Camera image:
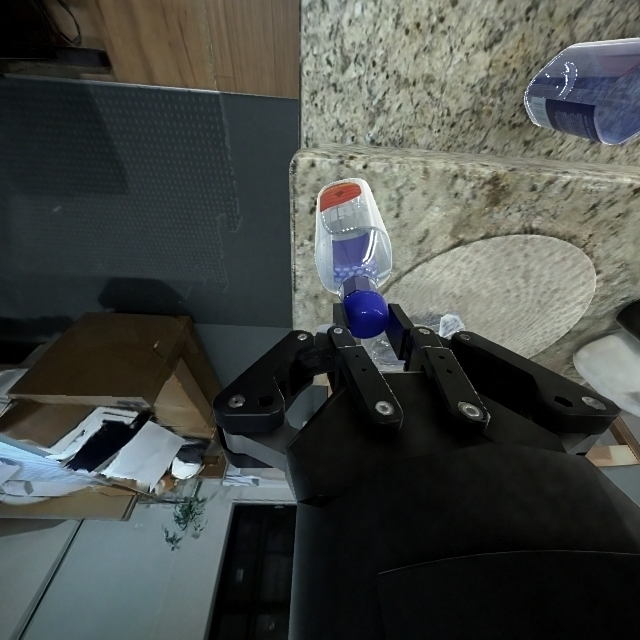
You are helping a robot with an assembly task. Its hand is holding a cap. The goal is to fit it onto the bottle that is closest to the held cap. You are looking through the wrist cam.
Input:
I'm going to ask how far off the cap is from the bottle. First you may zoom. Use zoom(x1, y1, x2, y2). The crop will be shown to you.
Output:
zoom(300, 250, 400, 350)
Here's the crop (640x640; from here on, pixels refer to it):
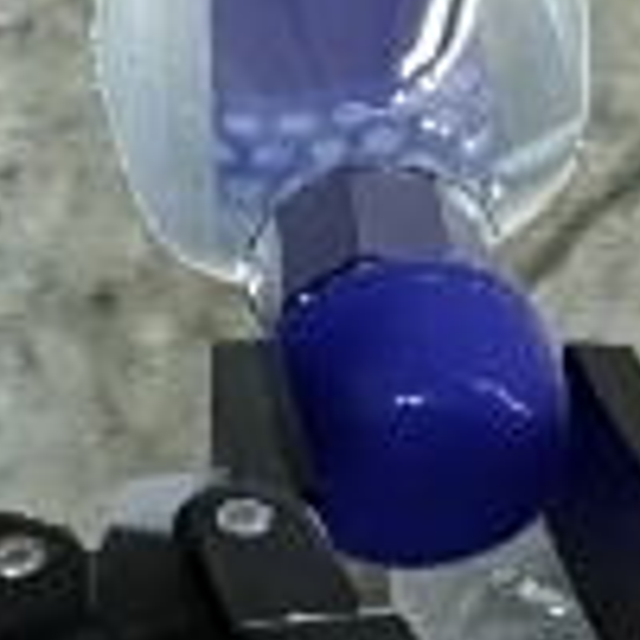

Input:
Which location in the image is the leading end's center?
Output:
(403, 358)

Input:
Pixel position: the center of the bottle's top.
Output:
(383, 342)

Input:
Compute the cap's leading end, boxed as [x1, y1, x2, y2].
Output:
[264, 249, 543, 454]

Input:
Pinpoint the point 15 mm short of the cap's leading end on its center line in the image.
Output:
(421, 455)

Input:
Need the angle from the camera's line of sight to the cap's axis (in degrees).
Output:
44

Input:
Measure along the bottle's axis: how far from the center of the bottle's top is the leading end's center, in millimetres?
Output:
3 mm

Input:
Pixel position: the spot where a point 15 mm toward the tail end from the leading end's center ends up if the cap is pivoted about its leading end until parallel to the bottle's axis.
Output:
(419, 455)

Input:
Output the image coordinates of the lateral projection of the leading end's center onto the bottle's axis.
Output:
(386, 361)

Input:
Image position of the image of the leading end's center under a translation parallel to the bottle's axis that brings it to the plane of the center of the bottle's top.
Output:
(400, 340)
